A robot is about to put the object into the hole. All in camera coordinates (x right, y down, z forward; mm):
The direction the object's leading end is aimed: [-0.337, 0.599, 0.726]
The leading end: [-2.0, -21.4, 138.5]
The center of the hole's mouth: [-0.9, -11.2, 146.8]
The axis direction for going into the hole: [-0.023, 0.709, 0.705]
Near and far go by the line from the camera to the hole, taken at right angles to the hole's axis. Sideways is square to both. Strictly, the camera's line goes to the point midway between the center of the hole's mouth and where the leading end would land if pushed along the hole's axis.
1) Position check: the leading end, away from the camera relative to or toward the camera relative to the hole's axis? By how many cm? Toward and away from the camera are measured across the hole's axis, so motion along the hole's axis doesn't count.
away, 0.13 cm
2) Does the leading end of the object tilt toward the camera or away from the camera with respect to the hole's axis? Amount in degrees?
away, 6°
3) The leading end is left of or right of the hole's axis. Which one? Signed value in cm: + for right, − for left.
-0.14
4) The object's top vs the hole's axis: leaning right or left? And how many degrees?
right, 18°
